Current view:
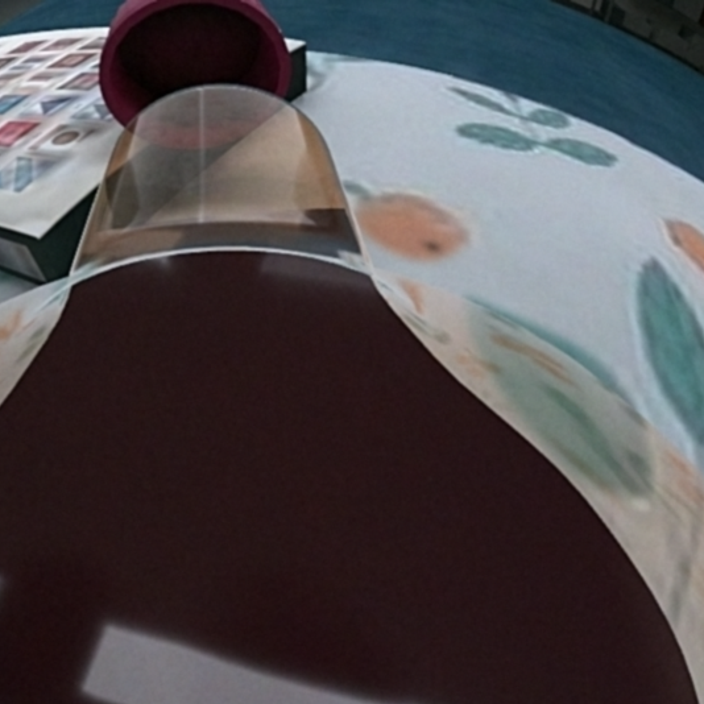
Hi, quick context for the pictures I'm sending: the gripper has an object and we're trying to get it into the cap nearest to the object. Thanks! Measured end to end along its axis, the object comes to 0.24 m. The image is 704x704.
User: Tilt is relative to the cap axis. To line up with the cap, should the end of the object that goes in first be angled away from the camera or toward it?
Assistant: toward
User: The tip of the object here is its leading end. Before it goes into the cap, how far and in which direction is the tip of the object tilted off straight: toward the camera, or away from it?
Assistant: 6° away from the camera
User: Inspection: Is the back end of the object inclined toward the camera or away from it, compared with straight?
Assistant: The back end is inclined 6° toward the camera.
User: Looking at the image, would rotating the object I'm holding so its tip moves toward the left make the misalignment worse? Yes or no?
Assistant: No
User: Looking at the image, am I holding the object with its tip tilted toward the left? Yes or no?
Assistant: No
